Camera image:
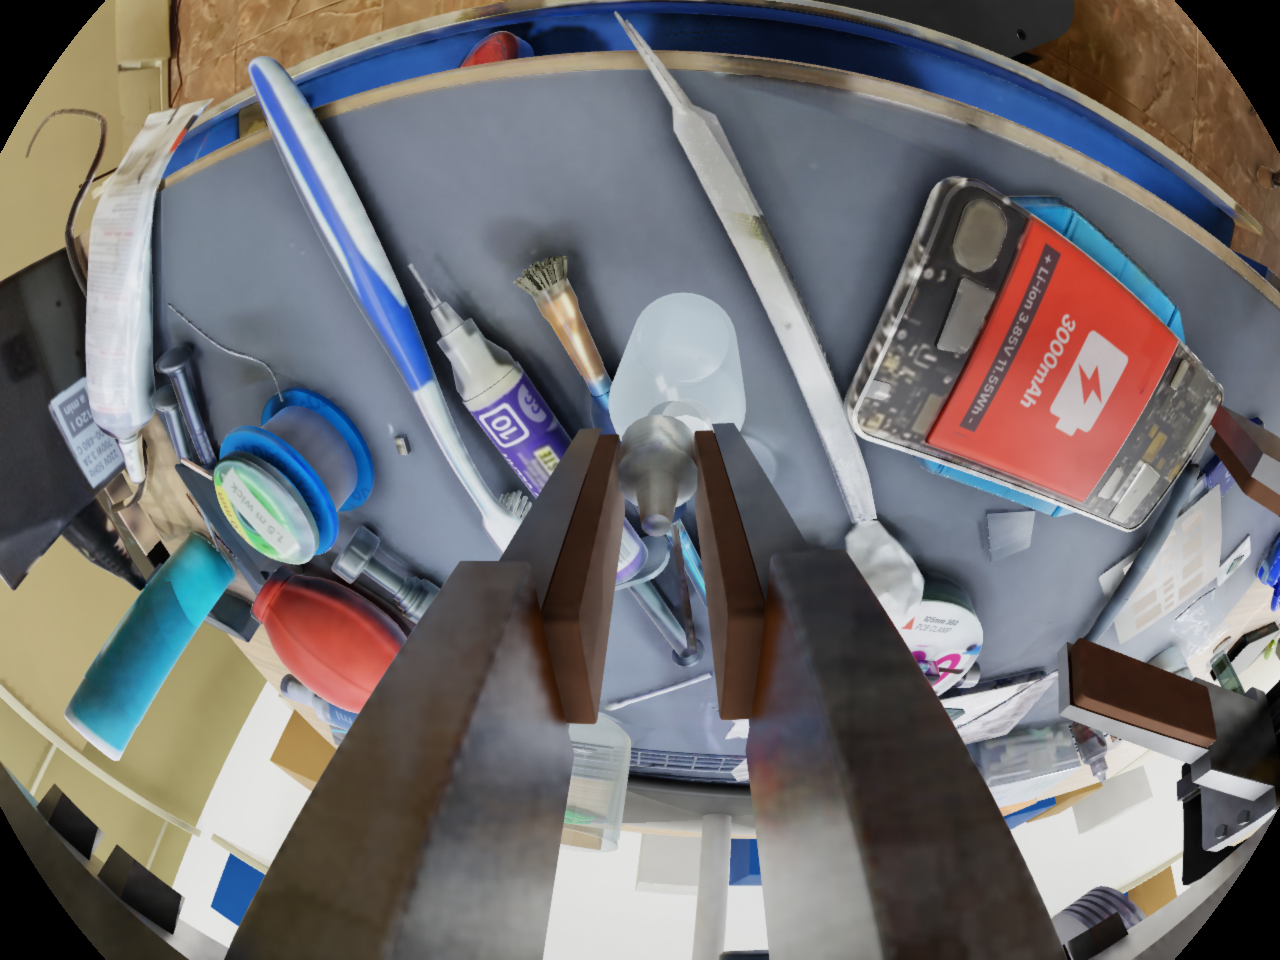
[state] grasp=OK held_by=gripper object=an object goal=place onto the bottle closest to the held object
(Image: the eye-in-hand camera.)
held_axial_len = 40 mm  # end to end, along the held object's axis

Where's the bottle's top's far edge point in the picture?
(683, 461)
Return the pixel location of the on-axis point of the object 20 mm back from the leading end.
(656, 526)
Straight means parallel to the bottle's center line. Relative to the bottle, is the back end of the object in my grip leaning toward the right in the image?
Yes
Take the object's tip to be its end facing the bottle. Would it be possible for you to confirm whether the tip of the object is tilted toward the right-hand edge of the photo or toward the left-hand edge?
It is tilted toward the left-hand edge.
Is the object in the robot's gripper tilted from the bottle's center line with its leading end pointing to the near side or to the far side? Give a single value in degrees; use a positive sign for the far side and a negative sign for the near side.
1
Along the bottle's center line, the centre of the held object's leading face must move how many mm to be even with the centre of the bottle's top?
3 mm
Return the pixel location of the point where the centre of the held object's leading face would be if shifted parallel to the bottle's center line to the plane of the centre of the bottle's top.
(659, 437)
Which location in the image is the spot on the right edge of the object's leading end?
(696, 450)
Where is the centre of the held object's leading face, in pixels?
(658, 447)
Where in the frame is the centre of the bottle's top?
(685, 439)
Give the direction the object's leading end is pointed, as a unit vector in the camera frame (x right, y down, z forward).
[0.05, -0.59, 0.80]
